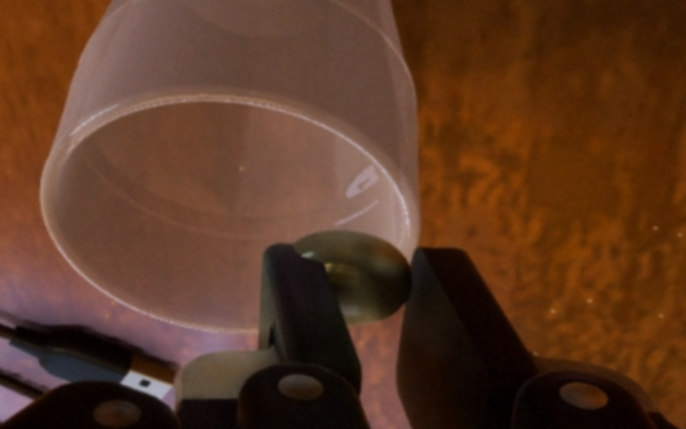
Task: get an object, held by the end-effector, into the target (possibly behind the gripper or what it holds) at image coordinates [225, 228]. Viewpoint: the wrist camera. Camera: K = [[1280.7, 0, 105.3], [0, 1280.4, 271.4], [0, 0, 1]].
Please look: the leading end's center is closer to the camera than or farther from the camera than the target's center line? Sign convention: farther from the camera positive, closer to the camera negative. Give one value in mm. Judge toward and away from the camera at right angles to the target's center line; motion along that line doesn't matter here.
-0.2
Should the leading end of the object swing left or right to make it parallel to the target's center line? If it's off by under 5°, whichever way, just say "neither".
neither
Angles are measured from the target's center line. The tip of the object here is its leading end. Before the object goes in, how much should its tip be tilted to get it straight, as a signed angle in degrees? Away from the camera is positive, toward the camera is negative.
+7°
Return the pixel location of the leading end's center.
(346, 255)
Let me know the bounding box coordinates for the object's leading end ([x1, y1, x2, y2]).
[285, 221, 409, 286]
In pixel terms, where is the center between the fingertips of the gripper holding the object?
(356, 310)
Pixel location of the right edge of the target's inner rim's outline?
(402, 247)
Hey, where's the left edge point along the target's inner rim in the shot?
(53, 209)
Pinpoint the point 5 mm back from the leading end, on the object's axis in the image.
(343, 288)
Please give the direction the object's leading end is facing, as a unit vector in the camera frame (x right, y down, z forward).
[0.18, -0.86, 0.48]
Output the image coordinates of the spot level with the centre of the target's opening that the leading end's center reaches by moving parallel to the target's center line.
(347, 240)
